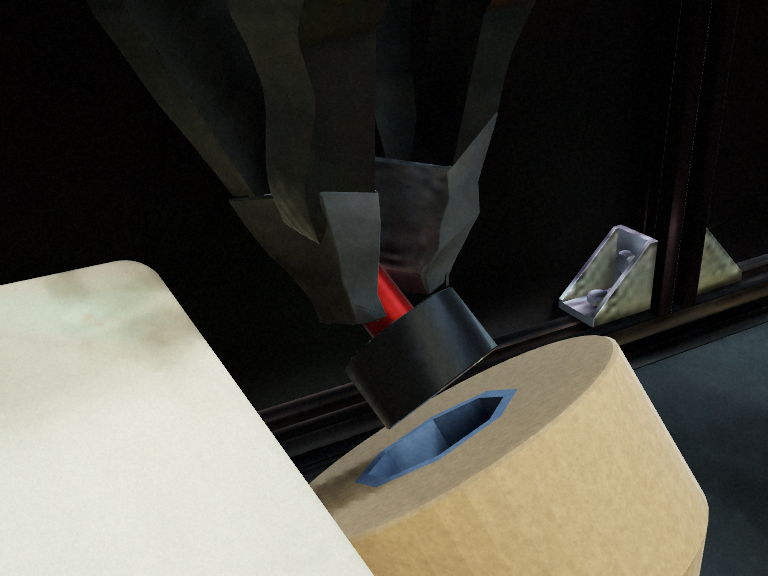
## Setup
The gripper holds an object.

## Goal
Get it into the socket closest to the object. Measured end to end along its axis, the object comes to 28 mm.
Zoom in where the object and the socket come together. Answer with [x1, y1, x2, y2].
[330, 220, 630, 520]
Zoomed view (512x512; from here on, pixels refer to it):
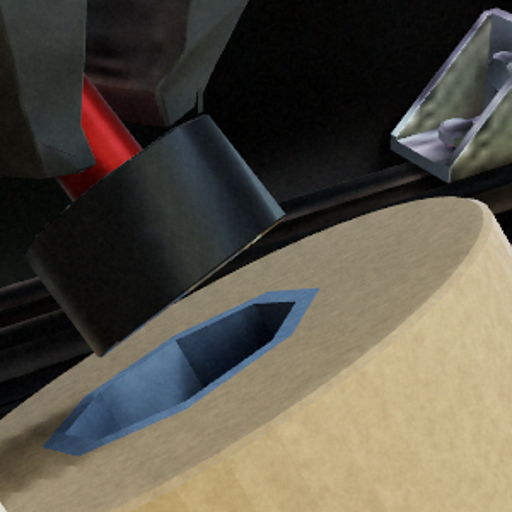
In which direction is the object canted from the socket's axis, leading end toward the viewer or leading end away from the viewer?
toward
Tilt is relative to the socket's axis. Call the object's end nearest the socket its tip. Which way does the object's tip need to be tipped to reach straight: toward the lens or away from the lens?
Away from the lens, by 10.4°.
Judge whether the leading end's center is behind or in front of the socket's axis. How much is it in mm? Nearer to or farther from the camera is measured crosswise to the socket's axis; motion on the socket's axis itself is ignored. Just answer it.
in front, 5.1 mm
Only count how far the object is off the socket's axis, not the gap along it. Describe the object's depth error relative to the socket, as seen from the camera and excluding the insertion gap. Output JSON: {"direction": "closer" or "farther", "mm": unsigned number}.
{"direction": "closer", "mm": 5.1}
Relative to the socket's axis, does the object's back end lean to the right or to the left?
left
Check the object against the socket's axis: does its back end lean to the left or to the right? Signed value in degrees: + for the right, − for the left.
-6.7
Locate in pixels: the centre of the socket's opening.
(180, 367)
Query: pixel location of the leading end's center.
(193, 288)
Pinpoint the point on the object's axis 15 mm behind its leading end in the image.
(110, 179)
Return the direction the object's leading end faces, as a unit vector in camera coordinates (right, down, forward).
[0.60, 0.79, -0.14]
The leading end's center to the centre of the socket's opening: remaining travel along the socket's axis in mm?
8.0 mm
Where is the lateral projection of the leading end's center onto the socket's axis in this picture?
(144, 307)
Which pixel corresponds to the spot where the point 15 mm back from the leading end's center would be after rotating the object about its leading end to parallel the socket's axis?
(124, 170)
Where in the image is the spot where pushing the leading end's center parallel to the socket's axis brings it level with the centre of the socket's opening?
(229, 350)
